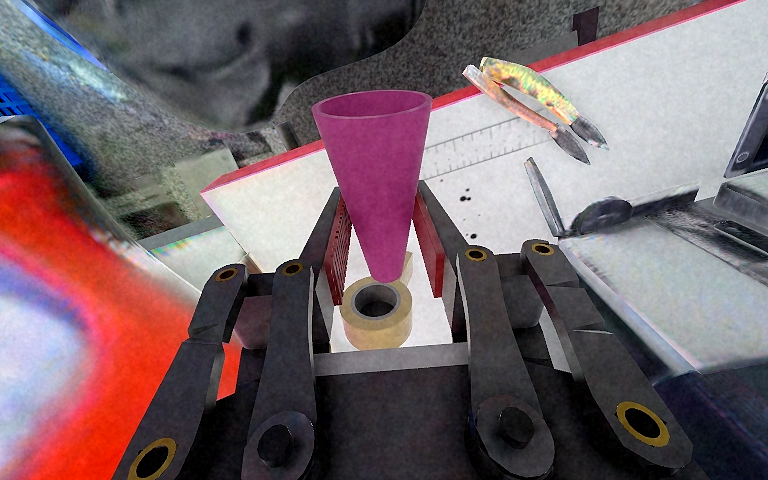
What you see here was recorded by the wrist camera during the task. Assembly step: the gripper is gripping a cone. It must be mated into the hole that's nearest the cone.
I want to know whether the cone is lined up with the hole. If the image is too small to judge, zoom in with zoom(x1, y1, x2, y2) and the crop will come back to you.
zoom(250, 120, 520, 390)
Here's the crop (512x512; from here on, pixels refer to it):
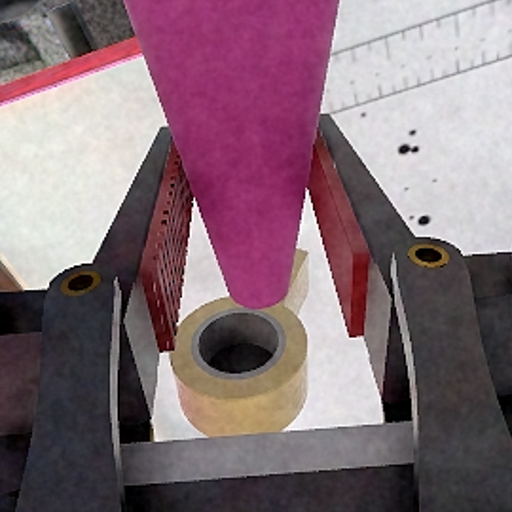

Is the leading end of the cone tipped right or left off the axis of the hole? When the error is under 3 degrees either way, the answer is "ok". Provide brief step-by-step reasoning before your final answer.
Leading end at (258, 285)
50 mm back along its center line: (246, 162)
If it were straight, that would be at (248, 155)
The difference has a component of 2.8 px left
At about 3.48 px/mm, that's 2.8 / 3.48 = 0.8 mm
Its tail end leans asin(0.8 / 50) = 1° that way, so its leading end points right
Answer: ok

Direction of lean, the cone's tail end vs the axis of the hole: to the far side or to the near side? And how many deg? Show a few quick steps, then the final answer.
Leading end at (258, 285)
50 mm back along its center line: (246, 162)
If it were straight, that would be at (248, 155)
The difference has a component of 6.3 px to the near side
At about 1.56 px/mm, that's 6.3 / 1.56 = 4.0 mm
Its tail end leans asin(4.0 / 50) = 5° that way, so its leading end points to the far side
Answer: Near side, 5 degrees
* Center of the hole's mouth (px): (238, 341)
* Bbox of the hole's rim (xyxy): [198, 312, 278, 373]
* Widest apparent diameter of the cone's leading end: 63 px
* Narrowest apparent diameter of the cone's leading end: 45 px
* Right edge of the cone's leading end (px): (289, 282)
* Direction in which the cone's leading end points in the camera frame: [0.07, 0.77, 0.63]
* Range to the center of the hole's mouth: 19.3 cm
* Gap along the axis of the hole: 26.8 mm
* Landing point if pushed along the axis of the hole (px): (262, 339)
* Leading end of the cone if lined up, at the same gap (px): (232, 287)
